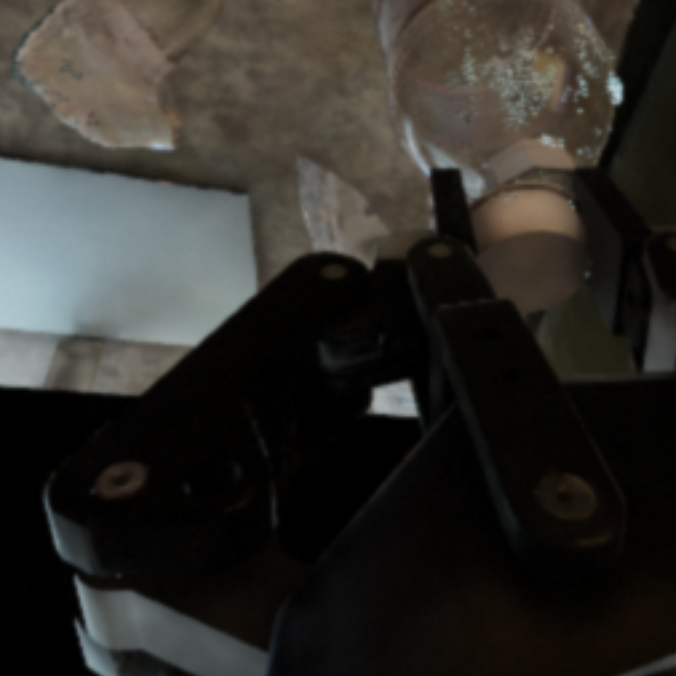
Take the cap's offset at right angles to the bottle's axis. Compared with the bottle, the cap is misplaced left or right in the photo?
Left
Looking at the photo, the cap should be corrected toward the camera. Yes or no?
No
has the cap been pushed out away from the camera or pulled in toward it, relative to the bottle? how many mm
pulled in toward the camera, 6 mm
